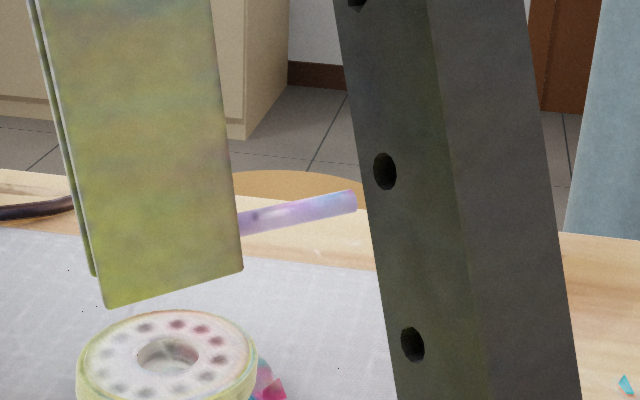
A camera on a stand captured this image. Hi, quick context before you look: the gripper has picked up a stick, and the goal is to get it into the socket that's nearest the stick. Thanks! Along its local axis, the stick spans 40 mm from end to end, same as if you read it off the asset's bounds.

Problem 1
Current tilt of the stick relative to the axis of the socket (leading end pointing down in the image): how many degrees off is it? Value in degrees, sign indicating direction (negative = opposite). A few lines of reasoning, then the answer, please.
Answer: Leading end at x=352, y=200
20 mm back along its center line: x=270, y=218
If it were straight, that would be at x=276, y=217
The difference has a component of 0.5 px down in the image
At about 4.56 px/mm, that's 0.5 / 4.56 = 0.1 mm
Its back end leans asin(0.1 / 20) = 0° that way
Answer: 0
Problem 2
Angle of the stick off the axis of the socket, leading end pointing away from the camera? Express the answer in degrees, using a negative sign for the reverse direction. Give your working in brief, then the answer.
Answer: If it were straight, the stick would be seen about 58° from end-on
It's seen about 68° from end-on
Its back end leans 68 - 58 = 10° farther from the camera, so its leading end points closer to the camera
Answer: -10
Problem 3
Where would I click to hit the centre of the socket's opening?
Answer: x=384, y=171
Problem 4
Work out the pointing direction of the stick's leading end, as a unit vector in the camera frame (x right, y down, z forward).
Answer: [0.92, -0.20, 0.34]
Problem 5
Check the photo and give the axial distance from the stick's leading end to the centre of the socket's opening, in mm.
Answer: 10.3 mm
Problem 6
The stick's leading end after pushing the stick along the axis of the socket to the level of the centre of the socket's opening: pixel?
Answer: x=389, y=192
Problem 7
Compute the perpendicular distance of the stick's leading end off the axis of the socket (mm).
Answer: 5.0 mm
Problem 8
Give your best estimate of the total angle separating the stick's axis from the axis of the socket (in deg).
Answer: 10°
